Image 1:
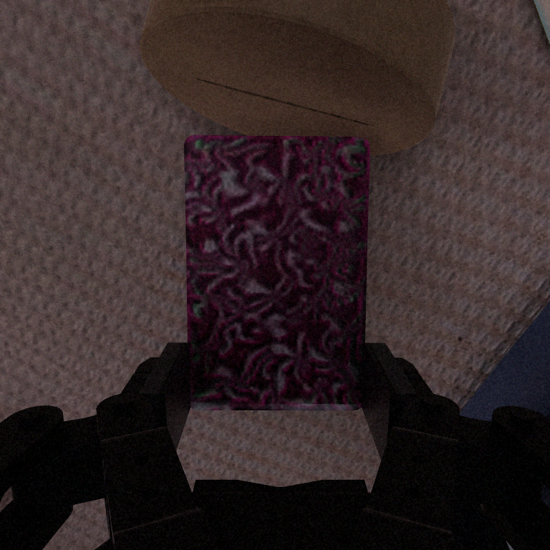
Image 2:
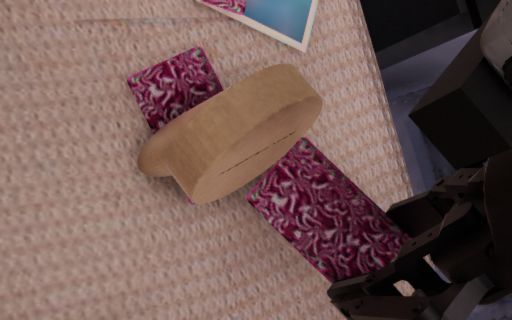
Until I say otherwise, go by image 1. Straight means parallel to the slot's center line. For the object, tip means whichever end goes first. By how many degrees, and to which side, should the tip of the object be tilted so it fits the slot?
14° to the right
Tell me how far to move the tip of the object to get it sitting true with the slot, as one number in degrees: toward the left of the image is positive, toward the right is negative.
-14°
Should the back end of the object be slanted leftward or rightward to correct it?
It should be slanted leftward.
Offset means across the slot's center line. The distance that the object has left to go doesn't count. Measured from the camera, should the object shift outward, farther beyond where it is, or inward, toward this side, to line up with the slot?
Outward
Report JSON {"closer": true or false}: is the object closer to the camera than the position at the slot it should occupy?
{"closer": true}
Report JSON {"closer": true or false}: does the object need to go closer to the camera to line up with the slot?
{"closer": false}
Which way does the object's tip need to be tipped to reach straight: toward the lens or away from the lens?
Away from the lens, by 7°.
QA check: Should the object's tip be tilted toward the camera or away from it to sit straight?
The tip should be tilted 7° away from the camera.
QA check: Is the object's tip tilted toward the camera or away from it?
The tip is tilted 7° toward the camera.
